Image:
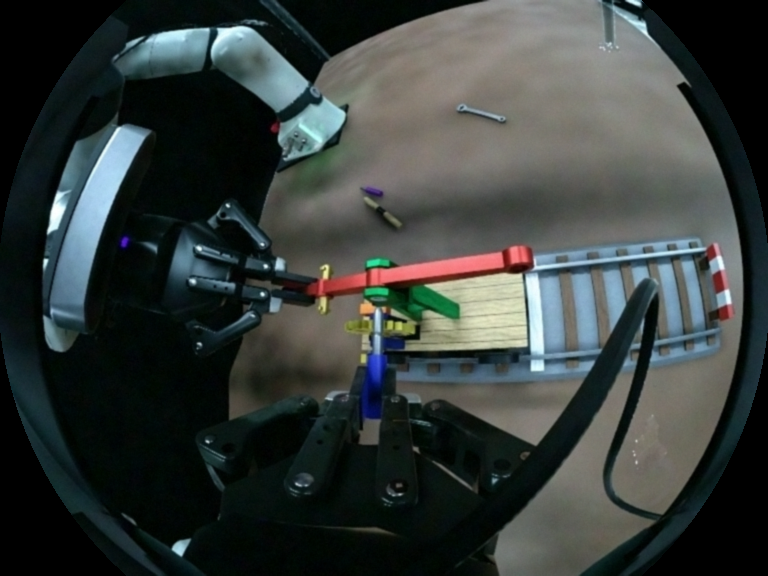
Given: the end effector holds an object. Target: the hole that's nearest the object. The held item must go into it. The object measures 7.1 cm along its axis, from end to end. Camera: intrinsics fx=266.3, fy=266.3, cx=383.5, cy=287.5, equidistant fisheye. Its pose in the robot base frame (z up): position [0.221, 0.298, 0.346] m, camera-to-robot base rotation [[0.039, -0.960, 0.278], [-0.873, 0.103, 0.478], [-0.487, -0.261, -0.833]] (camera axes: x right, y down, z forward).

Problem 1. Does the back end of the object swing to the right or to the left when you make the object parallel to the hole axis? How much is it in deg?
left, 1 deg
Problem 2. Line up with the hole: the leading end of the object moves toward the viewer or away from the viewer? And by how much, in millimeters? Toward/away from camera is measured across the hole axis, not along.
Can't tell exactly from this view: somewhere between 3.0 mm away and 16.0 mm away. I'd look again from closer, or from another side.
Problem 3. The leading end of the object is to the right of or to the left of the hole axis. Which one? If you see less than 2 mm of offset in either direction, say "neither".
neither
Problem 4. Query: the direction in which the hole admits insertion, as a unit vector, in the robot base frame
[1.00, 0.00, 0.01]
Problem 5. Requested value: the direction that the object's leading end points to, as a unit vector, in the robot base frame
[1.00, 0.05, -0.06]
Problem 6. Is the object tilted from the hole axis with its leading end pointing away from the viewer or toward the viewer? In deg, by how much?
away, 5 deg
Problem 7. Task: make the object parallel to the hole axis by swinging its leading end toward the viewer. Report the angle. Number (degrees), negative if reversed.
5
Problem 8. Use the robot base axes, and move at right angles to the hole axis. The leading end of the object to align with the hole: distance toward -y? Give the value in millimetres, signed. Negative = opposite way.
-4.5
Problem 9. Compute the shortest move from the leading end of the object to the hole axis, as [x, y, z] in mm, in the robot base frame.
[0.0, 4.5, -7.2]
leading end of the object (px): [378, 308]
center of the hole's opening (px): [378, 298]
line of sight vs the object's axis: 74 deg
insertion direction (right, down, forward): [0.04, -0.96, 0.27]
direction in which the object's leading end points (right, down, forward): [0.02, -0.94, 0.35]
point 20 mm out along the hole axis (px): [377, 327]
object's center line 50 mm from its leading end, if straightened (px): [375, 384]
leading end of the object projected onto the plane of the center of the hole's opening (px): [379, 296]
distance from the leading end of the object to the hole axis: 8.5 mm
